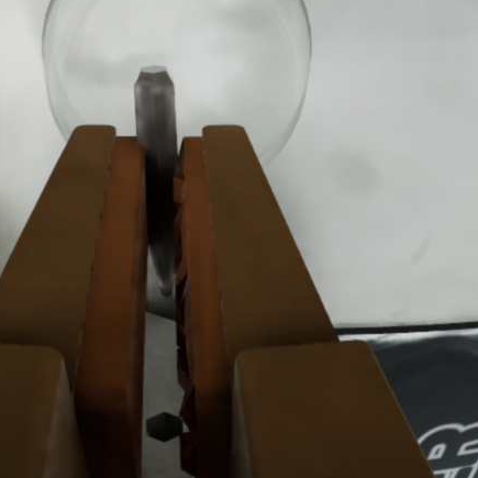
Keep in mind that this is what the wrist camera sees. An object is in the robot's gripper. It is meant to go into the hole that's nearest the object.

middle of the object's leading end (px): [167, 293]
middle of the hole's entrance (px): [164, 426]
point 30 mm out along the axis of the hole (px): [149, 243]
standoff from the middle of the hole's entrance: 23.1 mm
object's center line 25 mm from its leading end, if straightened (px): [156, 82]
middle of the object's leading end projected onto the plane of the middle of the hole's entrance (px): [176, 425]
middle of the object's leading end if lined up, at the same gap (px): [152, 294]
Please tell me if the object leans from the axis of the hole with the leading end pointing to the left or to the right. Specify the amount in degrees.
right, 1°
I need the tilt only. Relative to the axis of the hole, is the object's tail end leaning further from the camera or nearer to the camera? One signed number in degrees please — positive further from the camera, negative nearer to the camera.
0
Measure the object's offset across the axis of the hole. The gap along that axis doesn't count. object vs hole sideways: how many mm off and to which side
1.6 mm, right
